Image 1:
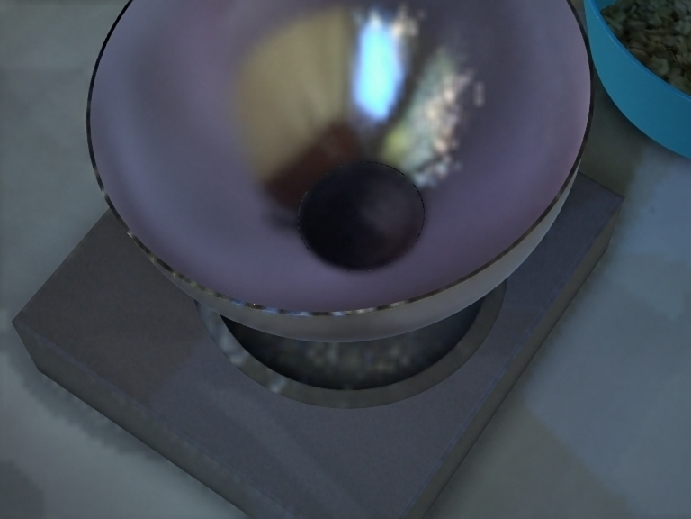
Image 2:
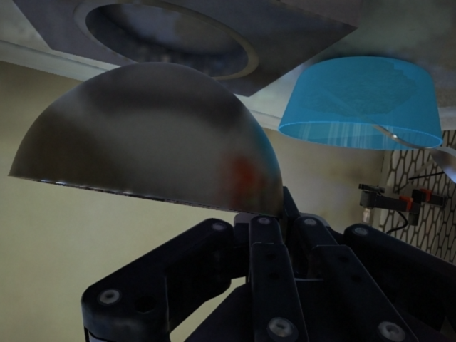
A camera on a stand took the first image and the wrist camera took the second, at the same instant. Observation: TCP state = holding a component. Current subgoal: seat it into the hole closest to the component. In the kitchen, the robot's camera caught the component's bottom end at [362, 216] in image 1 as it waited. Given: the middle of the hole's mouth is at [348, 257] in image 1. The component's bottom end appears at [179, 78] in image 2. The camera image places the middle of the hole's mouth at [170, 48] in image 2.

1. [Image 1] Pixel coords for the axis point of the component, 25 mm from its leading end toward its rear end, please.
[352, 169]
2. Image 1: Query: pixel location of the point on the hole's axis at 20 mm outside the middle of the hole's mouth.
[348, 225]
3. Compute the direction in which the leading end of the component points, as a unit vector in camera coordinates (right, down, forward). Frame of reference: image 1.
[0.11, 0.47, 0.88]
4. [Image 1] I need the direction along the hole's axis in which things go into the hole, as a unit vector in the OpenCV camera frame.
[0.01, 0.43, 0.90]
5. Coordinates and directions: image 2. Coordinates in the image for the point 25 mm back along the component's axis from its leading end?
[170, 125]
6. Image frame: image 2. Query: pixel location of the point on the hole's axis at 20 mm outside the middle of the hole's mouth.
[163, 87]
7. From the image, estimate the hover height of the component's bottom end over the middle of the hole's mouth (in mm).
14 mm
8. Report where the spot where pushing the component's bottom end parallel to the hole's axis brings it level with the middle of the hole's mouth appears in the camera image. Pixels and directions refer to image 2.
[184, 52]
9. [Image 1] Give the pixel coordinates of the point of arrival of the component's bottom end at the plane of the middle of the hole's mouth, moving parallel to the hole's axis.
[362, 238]
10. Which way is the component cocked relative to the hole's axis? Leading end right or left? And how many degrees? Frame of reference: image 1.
Right, 6°
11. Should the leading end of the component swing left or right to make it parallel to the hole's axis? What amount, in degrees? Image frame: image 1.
Left, 6°
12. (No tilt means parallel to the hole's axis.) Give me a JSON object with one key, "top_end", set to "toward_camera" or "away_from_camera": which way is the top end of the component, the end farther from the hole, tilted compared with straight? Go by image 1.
{"top_end": "away_from_camera"}
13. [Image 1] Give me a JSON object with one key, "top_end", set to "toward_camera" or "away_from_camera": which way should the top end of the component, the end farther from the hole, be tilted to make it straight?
{"top_end": "toward_camera"}
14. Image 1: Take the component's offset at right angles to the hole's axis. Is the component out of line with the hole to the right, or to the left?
right
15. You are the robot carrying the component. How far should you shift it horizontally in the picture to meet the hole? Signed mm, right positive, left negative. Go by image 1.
-4 mm
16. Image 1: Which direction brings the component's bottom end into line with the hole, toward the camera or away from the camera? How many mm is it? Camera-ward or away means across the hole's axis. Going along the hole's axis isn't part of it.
Toward, 6 mm
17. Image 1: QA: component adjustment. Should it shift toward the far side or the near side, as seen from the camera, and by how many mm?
Near side, 6 mm
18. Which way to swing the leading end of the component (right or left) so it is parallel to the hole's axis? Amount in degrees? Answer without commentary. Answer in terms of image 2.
Left, 1°
